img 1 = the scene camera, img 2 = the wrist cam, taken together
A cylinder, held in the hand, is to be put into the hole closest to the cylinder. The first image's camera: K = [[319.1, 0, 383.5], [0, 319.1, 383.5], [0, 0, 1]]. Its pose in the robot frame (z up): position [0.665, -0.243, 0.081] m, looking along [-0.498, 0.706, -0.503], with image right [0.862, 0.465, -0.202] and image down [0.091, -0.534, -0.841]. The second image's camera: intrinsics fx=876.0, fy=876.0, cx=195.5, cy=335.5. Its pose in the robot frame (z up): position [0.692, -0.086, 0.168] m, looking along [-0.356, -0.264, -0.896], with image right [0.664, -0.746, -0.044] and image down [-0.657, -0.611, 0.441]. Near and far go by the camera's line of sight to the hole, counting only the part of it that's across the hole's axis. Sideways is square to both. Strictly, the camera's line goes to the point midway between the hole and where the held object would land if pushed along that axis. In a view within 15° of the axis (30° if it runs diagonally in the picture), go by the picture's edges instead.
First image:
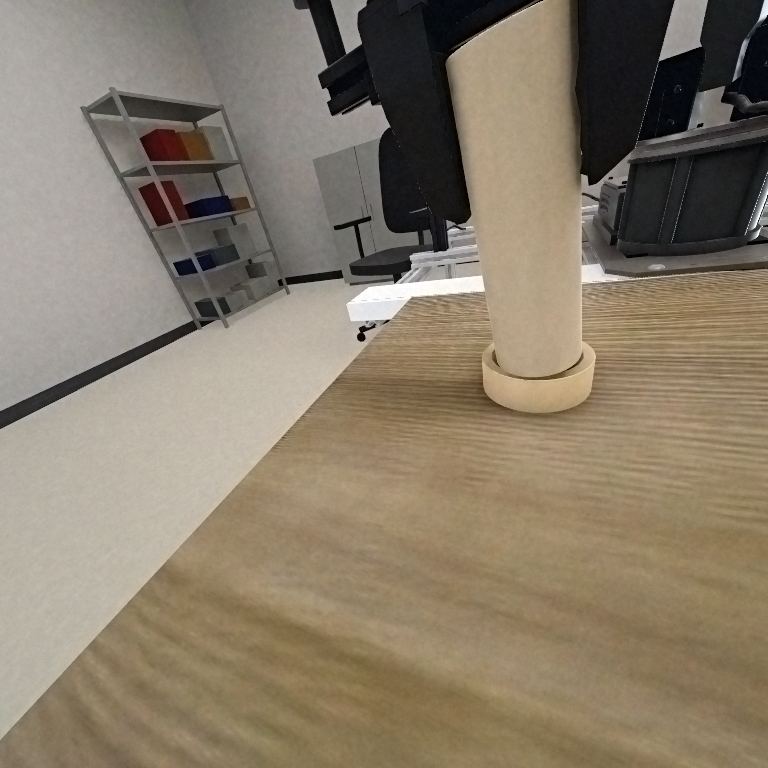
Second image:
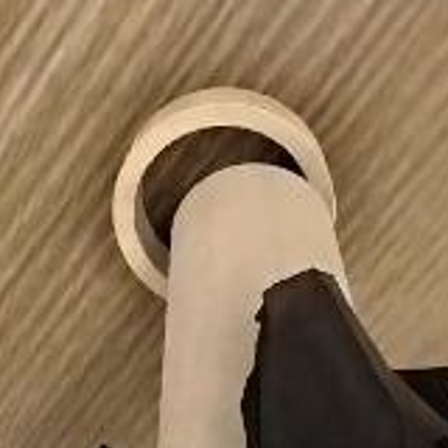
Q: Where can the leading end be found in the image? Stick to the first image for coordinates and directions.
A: x=536, y=354
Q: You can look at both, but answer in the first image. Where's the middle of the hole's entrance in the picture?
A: x=535, y=353
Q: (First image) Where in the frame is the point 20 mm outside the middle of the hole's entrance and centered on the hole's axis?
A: x=537, y=305
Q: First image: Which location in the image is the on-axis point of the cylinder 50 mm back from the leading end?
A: x=524, y=215
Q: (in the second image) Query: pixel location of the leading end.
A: x=251, y=237
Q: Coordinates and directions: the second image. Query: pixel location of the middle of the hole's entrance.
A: x=223, y=215
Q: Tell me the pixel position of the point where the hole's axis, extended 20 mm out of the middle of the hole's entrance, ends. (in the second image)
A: x=221, y=255
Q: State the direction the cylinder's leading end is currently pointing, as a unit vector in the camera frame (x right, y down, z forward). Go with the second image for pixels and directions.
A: [0.01, -0.57, 0.82]
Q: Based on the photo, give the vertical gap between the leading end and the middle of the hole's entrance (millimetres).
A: 3 mm
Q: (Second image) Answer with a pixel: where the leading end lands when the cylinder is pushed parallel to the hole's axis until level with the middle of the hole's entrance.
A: x=251, y=232
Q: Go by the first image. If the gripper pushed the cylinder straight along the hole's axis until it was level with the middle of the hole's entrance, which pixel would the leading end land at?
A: x=536, y=360
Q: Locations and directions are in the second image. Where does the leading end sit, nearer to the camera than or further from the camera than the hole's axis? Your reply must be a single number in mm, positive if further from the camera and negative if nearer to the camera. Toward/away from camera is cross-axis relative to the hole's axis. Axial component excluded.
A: +3
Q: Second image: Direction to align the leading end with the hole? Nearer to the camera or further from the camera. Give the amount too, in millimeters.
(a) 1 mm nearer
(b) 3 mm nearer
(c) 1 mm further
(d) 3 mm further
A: b
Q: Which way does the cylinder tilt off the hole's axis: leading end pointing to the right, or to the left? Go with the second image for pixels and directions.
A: left
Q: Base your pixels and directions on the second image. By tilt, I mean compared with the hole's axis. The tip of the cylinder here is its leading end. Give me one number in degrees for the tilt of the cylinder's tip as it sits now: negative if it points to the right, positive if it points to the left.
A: +2°
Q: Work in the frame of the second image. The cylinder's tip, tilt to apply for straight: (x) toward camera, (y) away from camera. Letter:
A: y
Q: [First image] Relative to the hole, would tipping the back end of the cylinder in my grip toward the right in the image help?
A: Yes
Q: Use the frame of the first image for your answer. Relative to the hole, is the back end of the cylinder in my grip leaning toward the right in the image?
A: No
